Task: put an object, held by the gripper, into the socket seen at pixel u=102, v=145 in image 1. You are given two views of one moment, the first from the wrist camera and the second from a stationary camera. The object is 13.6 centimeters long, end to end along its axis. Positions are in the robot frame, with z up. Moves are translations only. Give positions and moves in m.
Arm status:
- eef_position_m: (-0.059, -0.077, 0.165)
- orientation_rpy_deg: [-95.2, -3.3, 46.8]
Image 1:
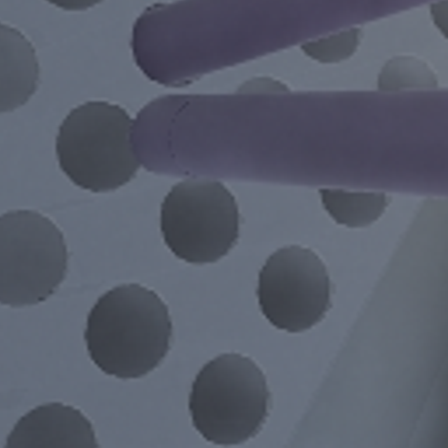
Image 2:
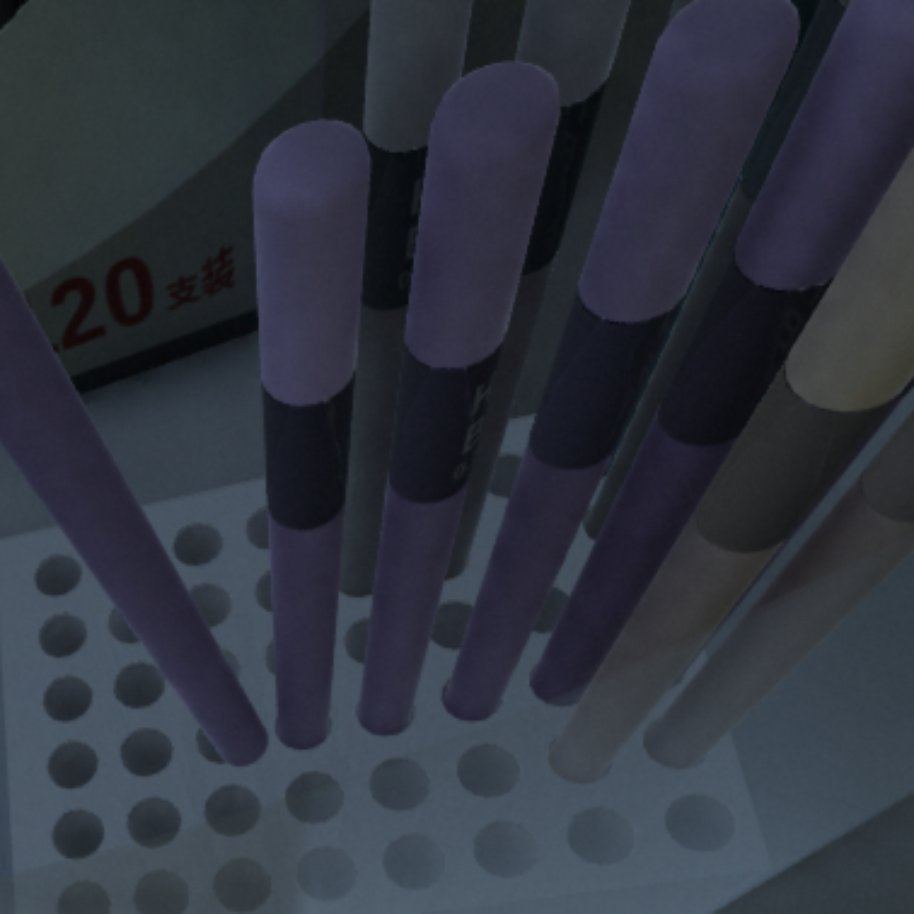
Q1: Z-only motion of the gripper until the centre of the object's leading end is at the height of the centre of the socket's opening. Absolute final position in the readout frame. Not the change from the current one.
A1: (-0.059, -0.077, 0.162)
